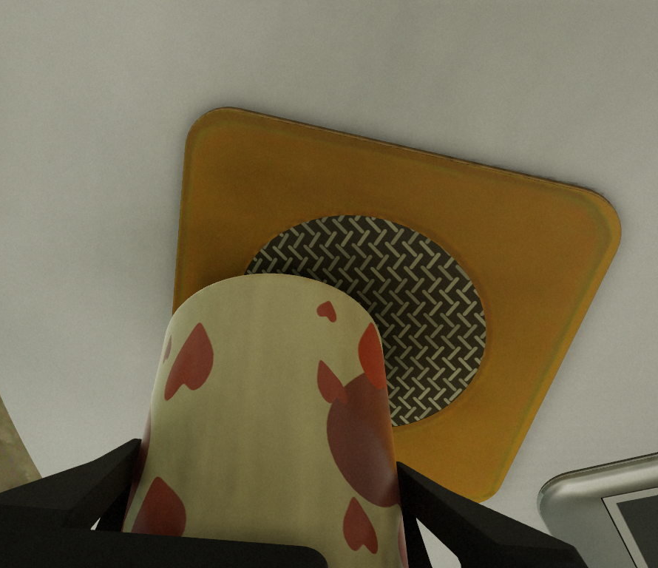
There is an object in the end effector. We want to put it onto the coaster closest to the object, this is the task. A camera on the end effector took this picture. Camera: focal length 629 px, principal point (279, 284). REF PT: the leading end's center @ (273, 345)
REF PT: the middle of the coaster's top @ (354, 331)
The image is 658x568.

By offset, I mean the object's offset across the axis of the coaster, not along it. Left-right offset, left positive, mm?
27.4 mm

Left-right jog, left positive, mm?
-27.4 mm

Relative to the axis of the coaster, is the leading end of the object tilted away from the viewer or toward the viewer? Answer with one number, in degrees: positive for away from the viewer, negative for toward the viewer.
-13

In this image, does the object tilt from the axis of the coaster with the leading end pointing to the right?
no

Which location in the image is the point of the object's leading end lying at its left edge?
(169, 329)

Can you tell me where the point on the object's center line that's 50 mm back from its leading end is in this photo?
(267, 467)

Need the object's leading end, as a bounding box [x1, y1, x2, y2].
[169, 270, 378, 404]

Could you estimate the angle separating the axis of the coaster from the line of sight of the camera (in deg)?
34°

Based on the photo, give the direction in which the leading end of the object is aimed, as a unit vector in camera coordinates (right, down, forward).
[0.03, -0.71, 0.70]

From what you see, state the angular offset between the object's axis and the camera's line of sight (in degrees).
51°

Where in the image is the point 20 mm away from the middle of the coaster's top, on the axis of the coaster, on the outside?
(346, 360)

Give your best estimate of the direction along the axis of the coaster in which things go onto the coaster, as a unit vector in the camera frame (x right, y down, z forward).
[0.25, -0.48, 0.84]

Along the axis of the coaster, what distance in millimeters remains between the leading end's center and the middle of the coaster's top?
20.9 mm

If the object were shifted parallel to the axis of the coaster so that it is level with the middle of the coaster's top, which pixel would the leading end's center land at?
(286, 316)

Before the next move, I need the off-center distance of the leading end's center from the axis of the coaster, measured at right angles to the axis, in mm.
27.8 mm
